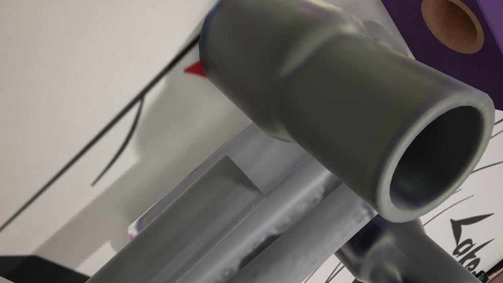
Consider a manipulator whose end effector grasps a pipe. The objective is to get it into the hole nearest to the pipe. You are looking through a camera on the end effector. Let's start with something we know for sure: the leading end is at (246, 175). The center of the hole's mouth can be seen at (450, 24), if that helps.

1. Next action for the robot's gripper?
Shift the pipe 6.5 mm toward the bottom of the picture and 3.8 mm further from the camera. Then slide it straight in.
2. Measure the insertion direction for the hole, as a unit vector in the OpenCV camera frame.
[0.76, -0.66, 0.02]
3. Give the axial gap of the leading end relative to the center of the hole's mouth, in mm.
83.5
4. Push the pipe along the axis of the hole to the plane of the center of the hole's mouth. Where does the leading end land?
(442, 5)
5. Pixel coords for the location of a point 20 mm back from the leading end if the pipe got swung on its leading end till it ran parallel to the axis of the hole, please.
(198, 217)
